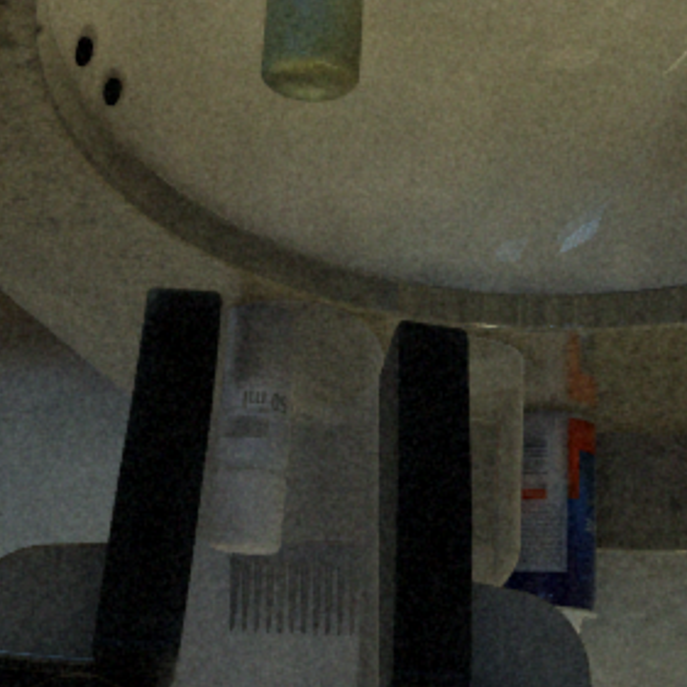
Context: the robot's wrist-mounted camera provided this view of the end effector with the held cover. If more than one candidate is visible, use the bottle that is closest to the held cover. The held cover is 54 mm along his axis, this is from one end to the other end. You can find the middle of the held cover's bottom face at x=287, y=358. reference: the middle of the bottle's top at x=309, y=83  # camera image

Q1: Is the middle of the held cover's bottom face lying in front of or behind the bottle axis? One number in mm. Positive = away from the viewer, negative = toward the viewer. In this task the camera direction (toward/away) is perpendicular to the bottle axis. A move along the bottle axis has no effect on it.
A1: -2.7
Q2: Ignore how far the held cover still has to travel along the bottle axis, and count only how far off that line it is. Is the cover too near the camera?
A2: Yes
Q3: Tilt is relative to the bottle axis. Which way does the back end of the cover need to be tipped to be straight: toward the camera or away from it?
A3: The back end needs to be tipped away from the camera.
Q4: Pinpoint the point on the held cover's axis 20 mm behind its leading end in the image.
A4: x=281, y=515
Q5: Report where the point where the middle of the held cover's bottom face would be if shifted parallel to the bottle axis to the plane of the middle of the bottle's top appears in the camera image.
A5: x=308, y=73
